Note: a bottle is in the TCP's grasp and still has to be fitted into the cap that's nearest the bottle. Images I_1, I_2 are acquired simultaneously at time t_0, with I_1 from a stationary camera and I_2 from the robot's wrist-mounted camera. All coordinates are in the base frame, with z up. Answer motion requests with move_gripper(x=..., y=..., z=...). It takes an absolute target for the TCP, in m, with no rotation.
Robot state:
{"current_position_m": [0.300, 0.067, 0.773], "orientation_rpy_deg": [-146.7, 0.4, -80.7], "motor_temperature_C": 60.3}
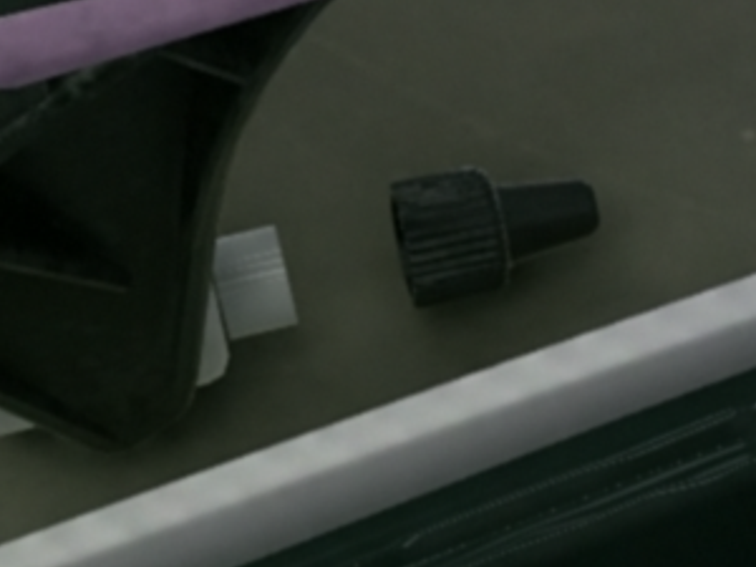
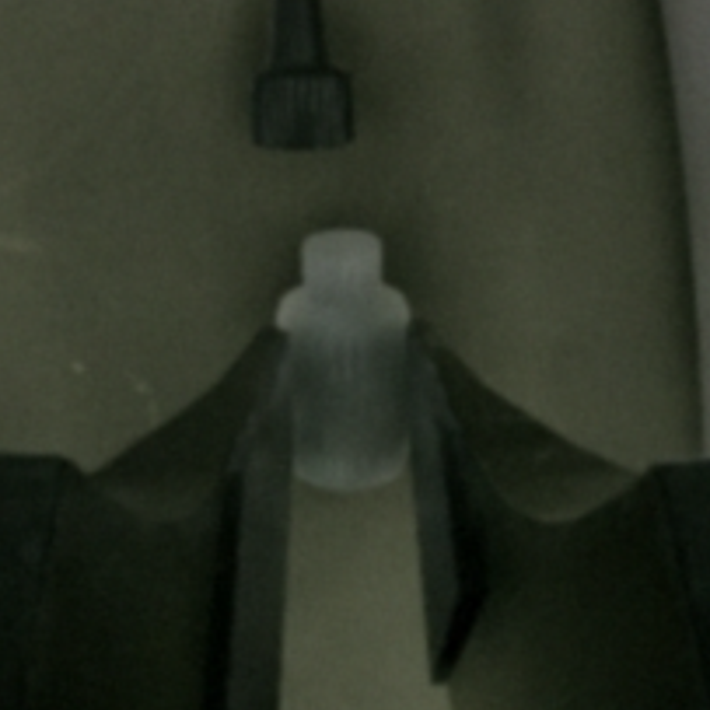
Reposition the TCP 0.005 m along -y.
move_gripper(x=0.300, y=0.062, z=0.773)
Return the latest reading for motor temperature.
60.3 C
